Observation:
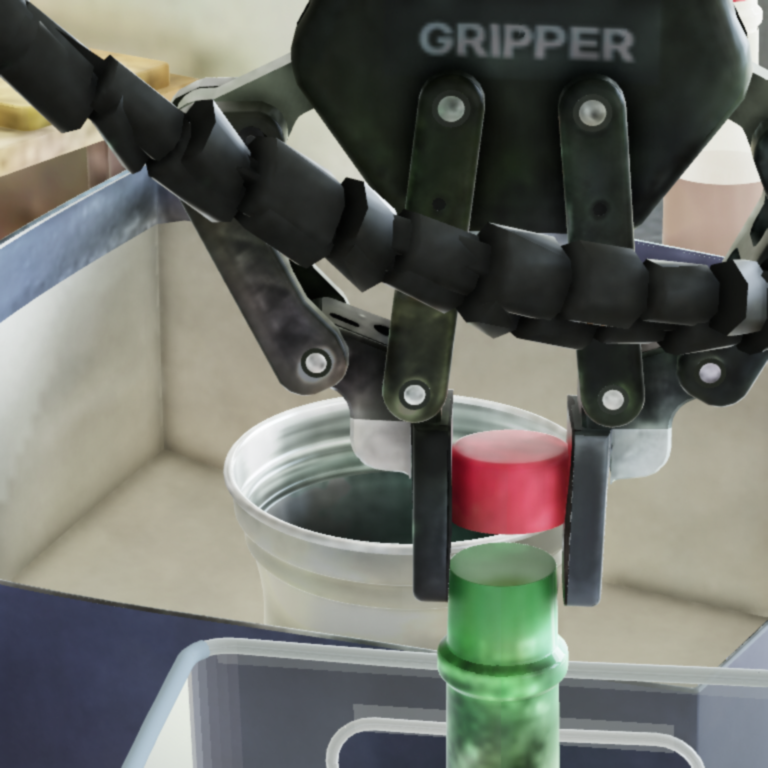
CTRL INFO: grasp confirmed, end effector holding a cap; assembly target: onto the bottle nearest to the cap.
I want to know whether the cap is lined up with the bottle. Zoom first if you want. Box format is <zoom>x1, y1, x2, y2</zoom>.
<zoom>410, 420, 630, 640</zoom>
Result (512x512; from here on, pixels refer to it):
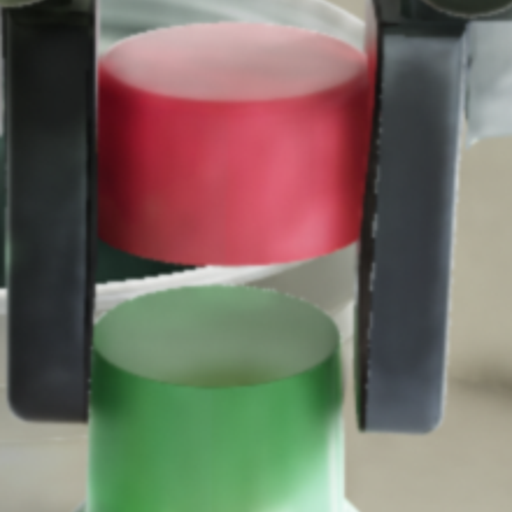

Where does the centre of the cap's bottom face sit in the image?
(229, 220)

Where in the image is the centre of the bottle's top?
(215, 334)

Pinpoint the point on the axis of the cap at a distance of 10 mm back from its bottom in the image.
(230, 106)

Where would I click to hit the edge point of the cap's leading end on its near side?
(229, 268)

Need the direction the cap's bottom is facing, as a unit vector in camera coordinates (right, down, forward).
[0.01, 0.96, 0.29]

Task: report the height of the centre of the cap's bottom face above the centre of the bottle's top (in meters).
0.0100 m

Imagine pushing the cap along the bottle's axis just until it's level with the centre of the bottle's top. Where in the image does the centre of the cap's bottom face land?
(229, 328)

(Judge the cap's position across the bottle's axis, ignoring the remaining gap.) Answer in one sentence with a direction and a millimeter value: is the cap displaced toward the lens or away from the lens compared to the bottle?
It is displaced 1.2 mm away from the lens.

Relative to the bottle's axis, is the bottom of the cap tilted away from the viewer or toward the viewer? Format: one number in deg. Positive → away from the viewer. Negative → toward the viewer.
-4

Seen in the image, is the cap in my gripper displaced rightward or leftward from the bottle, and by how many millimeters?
Rightward, 1.2 mm

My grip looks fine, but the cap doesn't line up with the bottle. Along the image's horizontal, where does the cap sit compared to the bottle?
To the right of it.

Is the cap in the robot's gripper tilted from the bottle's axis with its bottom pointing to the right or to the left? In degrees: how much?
0°
